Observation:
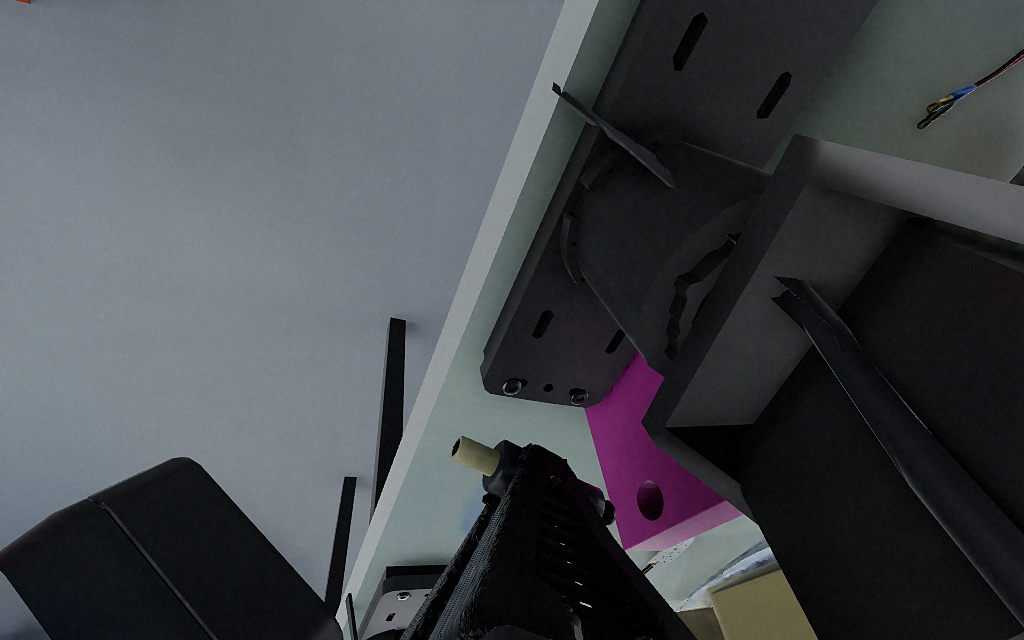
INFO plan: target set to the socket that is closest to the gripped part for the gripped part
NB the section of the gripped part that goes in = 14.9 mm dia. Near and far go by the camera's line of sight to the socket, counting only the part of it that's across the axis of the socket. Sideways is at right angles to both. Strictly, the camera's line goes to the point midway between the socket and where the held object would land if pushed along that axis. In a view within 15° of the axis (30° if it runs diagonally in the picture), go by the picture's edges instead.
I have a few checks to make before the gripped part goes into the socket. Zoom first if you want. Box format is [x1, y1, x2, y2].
[550, 430, 730, 610]
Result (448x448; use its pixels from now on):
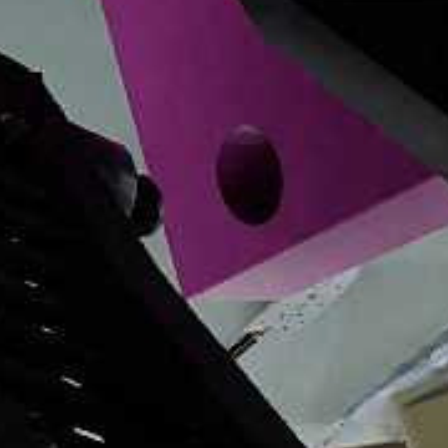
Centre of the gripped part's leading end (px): (148, 211)
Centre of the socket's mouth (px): (248, 174)
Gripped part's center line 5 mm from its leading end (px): (122, 200)
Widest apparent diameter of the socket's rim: 100 px
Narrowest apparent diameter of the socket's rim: 65 px
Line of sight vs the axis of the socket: 46°
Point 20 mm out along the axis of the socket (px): (157, 169)
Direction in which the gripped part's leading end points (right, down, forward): [0.84, 0.47, 0.26]
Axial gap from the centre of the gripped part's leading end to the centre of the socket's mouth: 28.4 mm
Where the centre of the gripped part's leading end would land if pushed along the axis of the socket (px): (285, 216)

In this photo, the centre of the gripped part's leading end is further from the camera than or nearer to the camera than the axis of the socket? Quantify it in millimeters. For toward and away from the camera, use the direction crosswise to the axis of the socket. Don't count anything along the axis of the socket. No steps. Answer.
Nearer, 7.5 mm

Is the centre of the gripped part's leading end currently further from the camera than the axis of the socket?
No

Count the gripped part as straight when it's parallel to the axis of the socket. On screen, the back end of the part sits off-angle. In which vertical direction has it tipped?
Up

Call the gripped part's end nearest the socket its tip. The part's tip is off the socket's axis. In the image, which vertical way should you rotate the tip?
Up
